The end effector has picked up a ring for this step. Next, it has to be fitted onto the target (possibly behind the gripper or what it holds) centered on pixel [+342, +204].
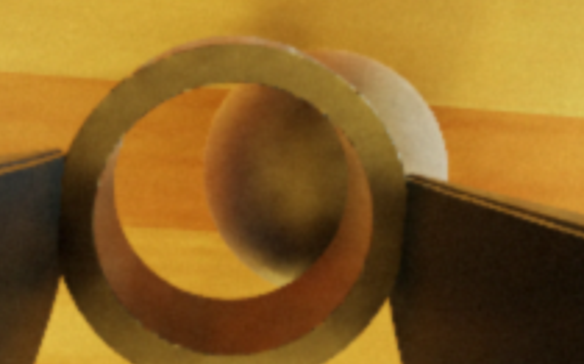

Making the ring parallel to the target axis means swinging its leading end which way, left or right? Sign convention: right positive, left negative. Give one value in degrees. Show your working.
Leading end at (232, 185)
10 mm back along its center line: (234, 207)
If it were straight, that would be at (233, 207)
The difference has a component of 1.1 px right
At about 8.2 px/mm, that's 1.1 / 8.2 = 0.1 mm
Its tail end leans asin(0.1 / 10) = 1° that way, so its leading end points left
=> 1

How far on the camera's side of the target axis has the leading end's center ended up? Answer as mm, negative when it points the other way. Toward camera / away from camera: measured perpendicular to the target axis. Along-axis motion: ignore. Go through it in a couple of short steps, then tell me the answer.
Leading end at (232, 185), target at (342, 204)
Gap along the axis ≈ 1.3 mm
Pushed straight on, it lands at (232, 182)
Its miss has a component of 52.6 px toward the camera
Scale that way ≈ 6.99 px/mm
Offset = 52.6 / 6.99 = 7.5 mm
=> 7.5

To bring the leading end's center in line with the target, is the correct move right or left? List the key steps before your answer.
Leading end at (232, 185), target at (342, 204)
Gap along the axis ≈ 1.3 mm
Pushed straight on, it lands at (232, 182)
Its miss has a component of 99.4 px left
Scale that way ≈ 7.18 px/mm
Offset = 99.4 / 7.18 = 13.8 mm
=> right
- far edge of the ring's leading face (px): (274, 323)
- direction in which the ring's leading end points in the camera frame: [-0.08, -0.08, 0.99]
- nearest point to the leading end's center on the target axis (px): (344, 207)
